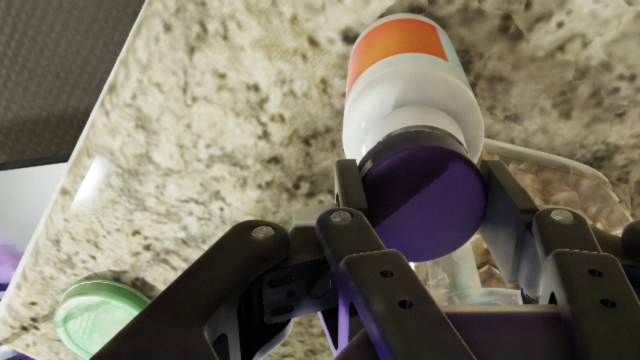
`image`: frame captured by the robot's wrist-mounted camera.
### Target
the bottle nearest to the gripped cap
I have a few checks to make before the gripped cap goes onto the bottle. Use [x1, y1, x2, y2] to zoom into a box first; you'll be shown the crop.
[280, 60, 490, 270]
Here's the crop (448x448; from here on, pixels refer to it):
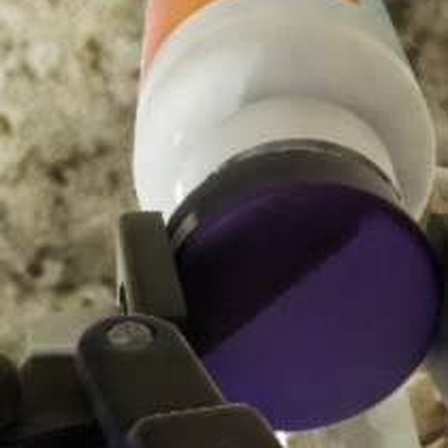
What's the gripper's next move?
Tilt the gripped cap's tail end 8° left and 3° to the far side, pivoting on its leading end. Move the gripped cap 2 mm right and 3 mm to the near side. Then push it straight on.
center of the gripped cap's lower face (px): (282, 270)
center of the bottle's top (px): (293, 239)
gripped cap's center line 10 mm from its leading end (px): (297, 303)
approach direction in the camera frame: [0.08, -0.52, 0.85]
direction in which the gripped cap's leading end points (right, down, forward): [-0.05, -0.46, 0.89]
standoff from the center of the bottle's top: 4 mm
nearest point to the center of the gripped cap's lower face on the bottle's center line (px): (295, 253)
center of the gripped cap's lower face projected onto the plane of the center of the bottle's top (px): (281, 257)
